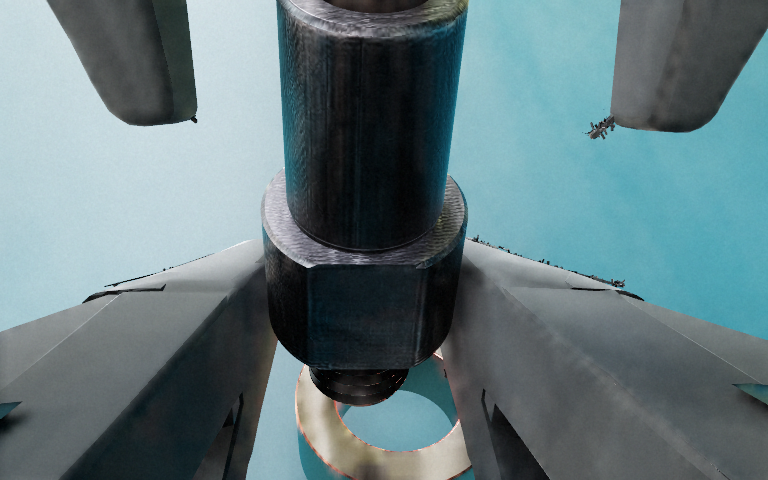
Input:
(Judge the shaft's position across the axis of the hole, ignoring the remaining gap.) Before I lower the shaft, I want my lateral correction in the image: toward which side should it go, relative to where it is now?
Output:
The right.

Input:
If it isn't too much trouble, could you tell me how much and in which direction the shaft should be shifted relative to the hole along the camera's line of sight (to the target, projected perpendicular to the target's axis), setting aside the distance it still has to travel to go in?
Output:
2 mm toward the camera
